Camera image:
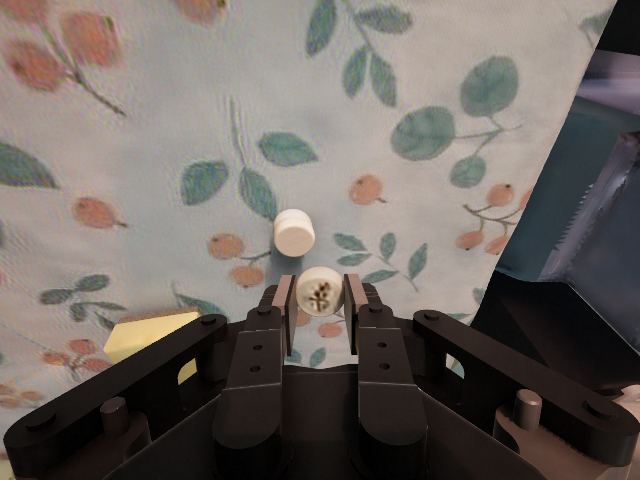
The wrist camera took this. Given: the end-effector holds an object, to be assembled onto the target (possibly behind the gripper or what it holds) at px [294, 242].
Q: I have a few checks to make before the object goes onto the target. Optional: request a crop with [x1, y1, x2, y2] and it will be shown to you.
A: [240, 210, 390, 360]
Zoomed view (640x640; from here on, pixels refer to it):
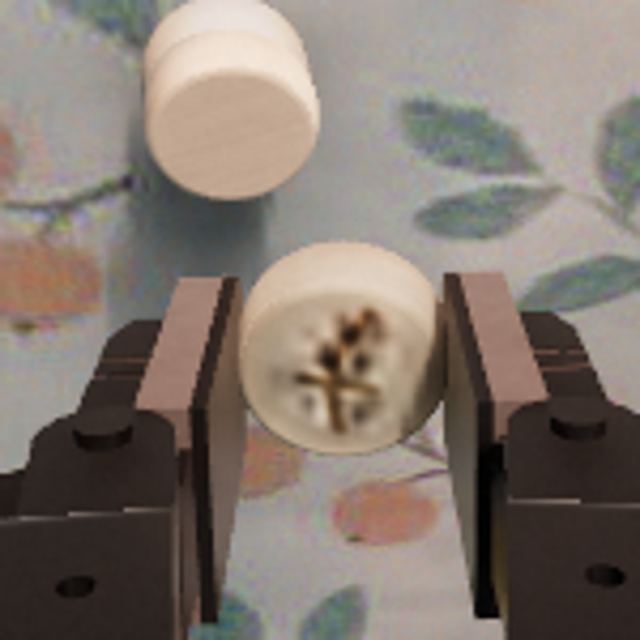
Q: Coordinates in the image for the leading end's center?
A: (343, 325)
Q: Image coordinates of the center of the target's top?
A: (232, 138)
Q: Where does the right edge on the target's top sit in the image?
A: (317, 130)
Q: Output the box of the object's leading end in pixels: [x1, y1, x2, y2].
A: [241, 237, 444, 409]
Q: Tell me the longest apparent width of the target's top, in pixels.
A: 171 px
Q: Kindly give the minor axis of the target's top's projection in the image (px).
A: 136 px
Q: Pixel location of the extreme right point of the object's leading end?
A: (444, 320)
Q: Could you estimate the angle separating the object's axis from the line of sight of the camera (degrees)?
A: 33°
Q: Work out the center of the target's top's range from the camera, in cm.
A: 19.2 cm
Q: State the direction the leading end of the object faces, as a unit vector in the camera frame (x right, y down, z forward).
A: [0.01, -0.42, 0.91]
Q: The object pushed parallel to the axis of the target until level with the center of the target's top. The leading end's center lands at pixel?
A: (317, 134)
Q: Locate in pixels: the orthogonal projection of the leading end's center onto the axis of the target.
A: (241, 331)
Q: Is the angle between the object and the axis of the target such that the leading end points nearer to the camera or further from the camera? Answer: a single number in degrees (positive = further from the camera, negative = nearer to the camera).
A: 12
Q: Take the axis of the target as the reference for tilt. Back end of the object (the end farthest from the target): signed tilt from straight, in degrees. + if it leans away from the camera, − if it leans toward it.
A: -12°
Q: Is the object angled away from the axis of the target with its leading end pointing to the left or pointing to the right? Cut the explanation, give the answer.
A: Right
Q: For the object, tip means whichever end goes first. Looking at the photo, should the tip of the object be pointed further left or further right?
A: It should be pointed further left.
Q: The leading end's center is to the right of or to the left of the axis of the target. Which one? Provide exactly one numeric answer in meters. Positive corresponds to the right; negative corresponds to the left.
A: 0.0119
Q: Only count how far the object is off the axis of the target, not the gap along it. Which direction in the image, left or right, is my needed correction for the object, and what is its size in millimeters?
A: Left, 11.9 mm
